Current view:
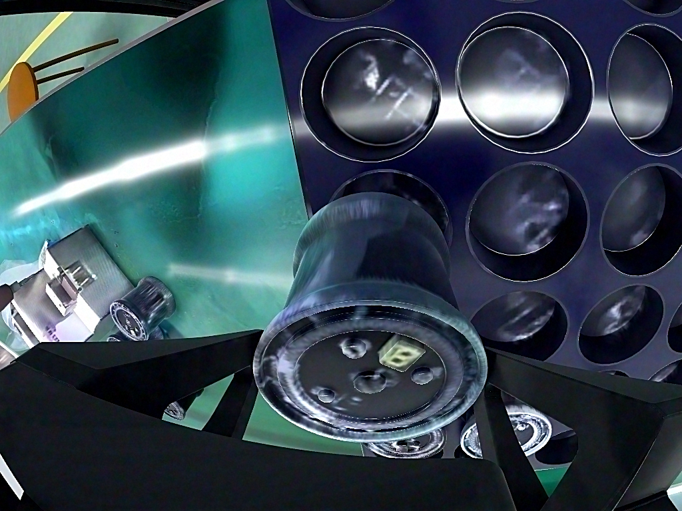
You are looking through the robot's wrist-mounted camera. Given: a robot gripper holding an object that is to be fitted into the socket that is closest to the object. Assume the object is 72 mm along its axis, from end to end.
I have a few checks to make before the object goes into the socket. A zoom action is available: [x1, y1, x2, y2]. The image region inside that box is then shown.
[140, 100, 550, 510]
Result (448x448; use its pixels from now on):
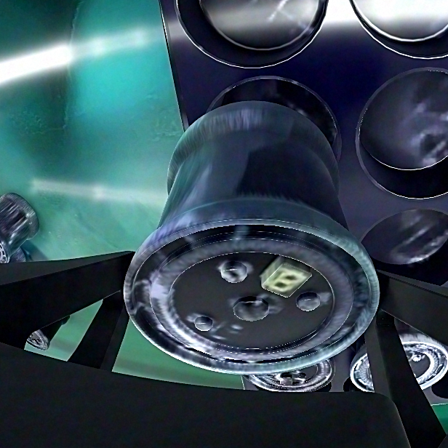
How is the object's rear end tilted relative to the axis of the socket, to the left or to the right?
right
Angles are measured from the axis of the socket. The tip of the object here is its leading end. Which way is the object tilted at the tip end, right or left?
Left
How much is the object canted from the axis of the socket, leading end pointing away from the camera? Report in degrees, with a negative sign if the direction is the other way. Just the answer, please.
0
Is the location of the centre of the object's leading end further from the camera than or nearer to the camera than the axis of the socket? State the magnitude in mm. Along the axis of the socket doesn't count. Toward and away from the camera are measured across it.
nearer, 3.4 mm
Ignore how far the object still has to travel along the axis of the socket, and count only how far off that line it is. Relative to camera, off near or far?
Near
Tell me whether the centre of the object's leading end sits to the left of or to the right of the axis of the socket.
left
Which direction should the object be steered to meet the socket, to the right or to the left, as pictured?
It should be steered to the right.
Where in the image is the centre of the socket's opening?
(269, 143)
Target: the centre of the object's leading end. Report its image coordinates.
(253, 177)
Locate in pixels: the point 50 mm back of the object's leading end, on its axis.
(252, 261)
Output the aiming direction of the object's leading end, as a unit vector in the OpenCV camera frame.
[0.08, -0.52, 0.85]
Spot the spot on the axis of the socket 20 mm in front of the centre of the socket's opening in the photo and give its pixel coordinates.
(263, 159)
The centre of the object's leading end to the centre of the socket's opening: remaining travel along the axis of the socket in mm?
44.9 mm
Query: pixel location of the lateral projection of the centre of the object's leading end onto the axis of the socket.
(253, 184)
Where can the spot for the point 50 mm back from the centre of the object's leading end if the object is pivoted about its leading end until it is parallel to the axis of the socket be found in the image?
(222, 252)
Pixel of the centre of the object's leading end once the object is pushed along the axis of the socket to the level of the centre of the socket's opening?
(269, 137)
